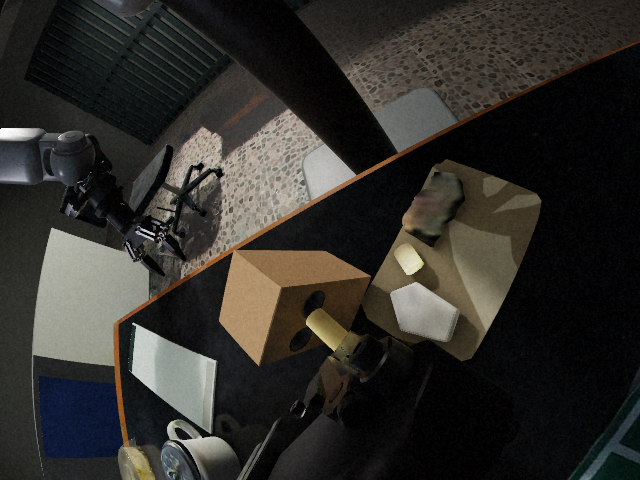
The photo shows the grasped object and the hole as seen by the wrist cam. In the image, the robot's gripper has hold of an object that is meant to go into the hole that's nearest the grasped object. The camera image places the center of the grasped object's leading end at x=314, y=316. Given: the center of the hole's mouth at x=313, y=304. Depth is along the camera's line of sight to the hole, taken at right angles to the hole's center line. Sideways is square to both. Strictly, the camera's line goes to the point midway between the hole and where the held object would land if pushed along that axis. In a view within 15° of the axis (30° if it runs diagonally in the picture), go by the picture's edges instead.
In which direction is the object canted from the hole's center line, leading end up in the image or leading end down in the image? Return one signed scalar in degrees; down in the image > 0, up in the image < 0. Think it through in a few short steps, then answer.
Leading end at x=314, y=316
20 mm back along its center line: x=336, y=337
If it were straight, that would be at x=338, y=334
The difference has a component of 3.5 px down in the image
At about 1.69 px/mm, that's 3.5 / 1.69 = 2.1 mm
Its tail end leans asin(2.1 / 20) = 6° that way, so its leading end points up in the image
So: -6
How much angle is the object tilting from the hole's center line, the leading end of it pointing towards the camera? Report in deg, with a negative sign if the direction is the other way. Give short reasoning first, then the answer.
If it were straight, the object would be seen about 60° from end-on
It's seen about 64° from end-on
Its tail end leans 64 - 60 = 4° away from the camera, so its leading end points towards the camera
So: 4
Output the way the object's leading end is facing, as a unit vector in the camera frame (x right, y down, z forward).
[-0.66, -0.48, 0.58]
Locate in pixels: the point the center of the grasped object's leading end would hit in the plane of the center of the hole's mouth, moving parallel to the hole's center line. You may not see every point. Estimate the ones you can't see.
x=307, y=311
